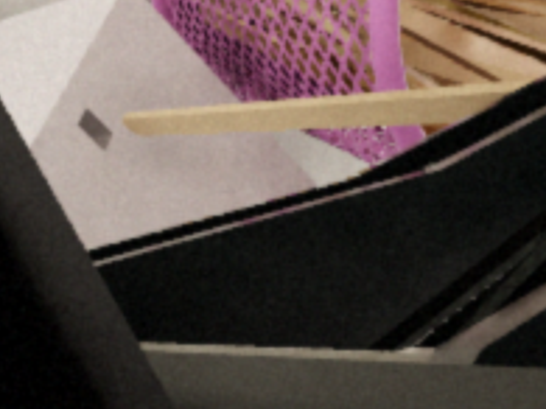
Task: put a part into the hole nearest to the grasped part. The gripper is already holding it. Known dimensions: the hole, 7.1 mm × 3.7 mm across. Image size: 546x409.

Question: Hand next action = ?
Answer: Swing the part's rear end 3° toward the top of the picture and 11° away from the viewer, pivoting on its leading end. Shift the part 2.6 mm toward the viewer. Then slide it straight in.
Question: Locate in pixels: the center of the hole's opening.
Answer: [95, 129]
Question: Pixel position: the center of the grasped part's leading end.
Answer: [128, 124]
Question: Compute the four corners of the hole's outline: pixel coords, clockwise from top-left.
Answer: [86, 107], [113, 134], [104, 151], [77, 124]
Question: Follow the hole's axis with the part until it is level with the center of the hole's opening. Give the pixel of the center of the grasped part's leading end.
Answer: [107, 128]
